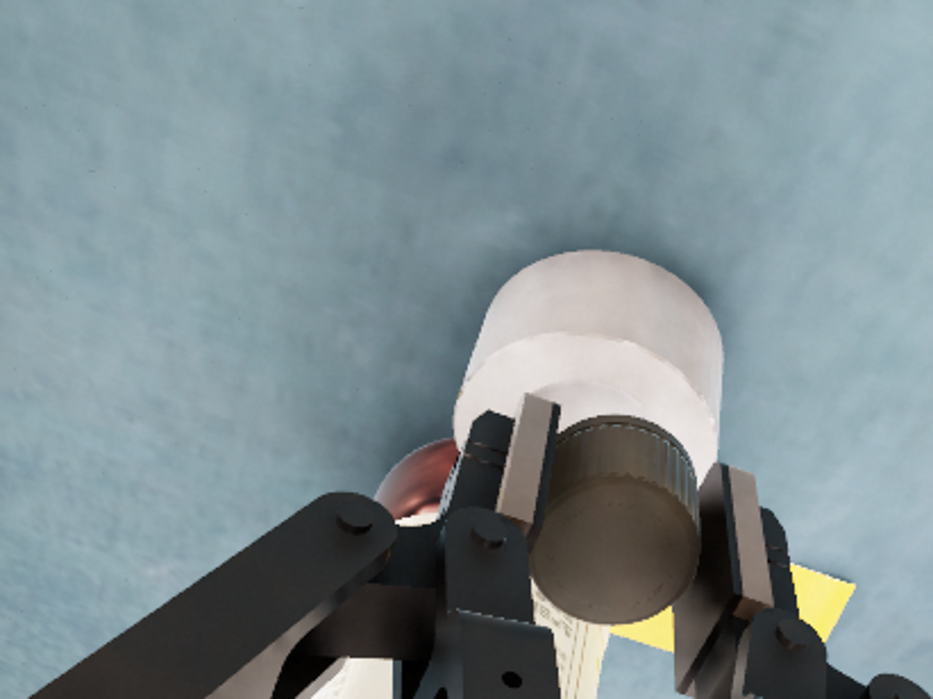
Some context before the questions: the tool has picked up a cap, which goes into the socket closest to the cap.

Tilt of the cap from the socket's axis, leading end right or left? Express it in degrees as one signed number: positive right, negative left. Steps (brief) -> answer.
Leading end at [614, 489]
10 mm back along its center line: [613, 522]
If it were straight, that would be at [608, 530]
The difference has a component of 3.8 px right
At about 5.88 px/mm, that's 3.8 / 5.88 = 0.6 mm
Its back end leans asin(0.6 / 10) = 3° that way, so its leading end points left
Answer: -3

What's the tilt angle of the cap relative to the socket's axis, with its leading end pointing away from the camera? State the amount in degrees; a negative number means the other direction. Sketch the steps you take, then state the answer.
Leading end at [614, 489]
10 mm back along its center line: [613, 522]
If it were straight, that would be at [608, 530]
The difference has a component of 7.8 px toward the camera
At about 4.2 px/mm, that's 7.8 / 4.2 = 1.9 mm
Its back end leans asin(1.9 / 10) = 11° that way, so its leading end points away from the camera
Answer: 11

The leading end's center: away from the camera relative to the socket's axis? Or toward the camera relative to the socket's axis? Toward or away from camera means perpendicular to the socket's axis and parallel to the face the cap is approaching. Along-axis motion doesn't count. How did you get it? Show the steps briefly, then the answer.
Leading end at [614, 489], socket at [584, 442]
Gap along the axis ≈ 31.1 mm
Pushed straight in, it lands at [631, 382]
Its miss has a component of 67.5 px toward the camera
Scale that way ≈ 3.79 px/mm
Offset = 67.5 / 3.79 = 17.8 mm
Answer: Toward

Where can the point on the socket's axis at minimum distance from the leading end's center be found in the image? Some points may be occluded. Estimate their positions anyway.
[562, 551]
